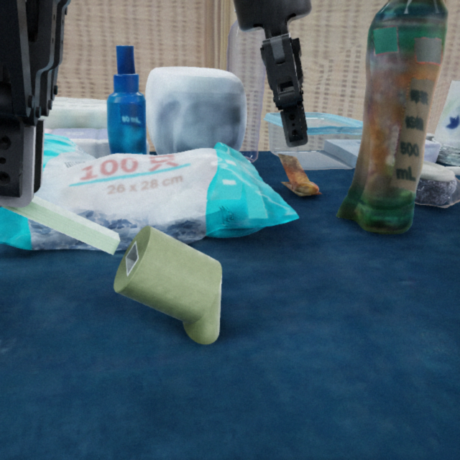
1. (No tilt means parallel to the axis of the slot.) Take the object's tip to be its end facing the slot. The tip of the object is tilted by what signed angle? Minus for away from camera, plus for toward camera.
+3°
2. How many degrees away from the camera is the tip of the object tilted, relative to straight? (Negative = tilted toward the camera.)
-3°
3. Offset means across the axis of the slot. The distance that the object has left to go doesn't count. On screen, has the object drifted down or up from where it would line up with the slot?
Up
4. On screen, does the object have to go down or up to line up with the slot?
Down
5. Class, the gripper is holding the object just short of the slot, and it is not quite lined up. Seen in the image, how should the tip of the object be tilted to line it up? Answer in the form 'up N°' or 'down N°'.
down 2°
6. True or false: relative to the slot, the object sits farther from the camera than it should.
True
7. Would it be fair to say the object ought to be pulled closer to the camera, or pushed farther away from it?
pulled
